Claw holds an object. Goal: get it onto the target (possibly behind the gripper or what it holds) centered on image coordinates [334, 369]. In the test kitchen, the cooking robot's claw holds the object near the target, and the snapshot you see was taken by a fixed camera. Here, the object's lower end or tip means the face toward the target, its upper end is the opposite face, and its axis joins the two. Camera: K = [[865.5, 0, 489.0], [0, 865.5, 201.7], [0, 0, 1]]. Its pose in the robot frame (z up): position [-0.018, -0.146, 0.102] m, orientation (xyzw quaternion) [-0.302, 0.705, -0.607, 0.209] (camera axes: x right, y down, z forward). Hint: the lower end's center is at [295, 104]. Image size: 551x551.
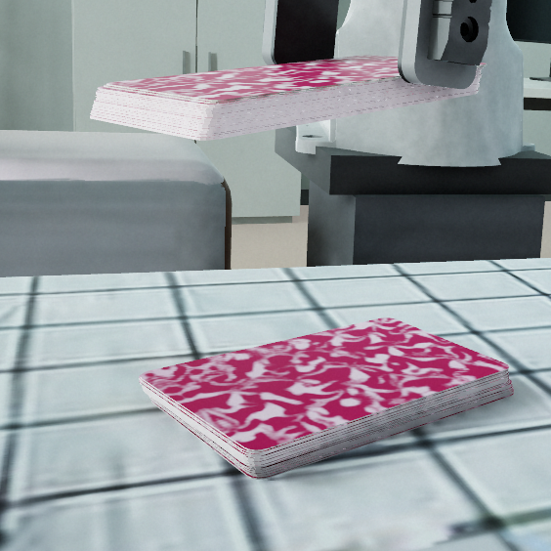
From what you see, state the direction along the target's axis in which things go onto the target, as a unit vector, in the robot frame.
[0.00, 0.00, -1.00]
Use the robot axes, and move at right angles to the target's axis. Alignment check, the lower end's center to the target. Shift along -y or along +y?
-y
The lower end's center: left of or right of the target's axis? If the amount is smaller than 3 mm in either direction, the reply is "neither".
left
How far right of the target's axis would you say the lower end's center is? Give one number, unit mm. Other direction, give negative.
-13
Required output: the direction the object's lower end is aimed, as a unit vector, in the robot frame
[-0.02, -0.13, -0.99]
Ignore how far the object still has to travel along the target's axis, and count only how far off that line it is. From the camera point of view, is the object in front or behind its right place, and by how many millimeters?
Behind, 6 mm
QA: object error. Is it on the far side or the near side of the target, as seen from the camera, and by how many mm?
Far side, 6 mm
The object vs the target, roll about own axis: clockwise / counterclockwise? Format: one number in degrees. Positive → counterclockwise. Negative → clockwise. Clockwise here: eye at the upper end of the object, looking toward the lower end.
1
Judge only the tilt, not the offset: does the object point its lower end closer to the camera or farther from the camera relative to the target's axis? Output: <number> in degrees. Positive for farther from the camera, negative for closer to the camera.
4
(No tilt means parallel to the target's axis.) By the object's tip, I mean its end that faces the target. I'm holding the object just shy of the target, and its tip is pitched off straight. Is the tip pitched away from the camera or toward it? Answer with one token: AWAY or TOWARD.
AWAY
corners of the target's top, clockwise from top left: [132, 373], [387, 315], [516, 366], [253, 454]
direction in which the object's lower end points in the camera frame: [0.03, 0.97, 0.26]
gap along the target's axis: 73 mm
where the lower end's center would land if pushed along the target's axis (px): [286, 361]
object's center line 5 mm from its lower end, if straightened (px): [295, 85]
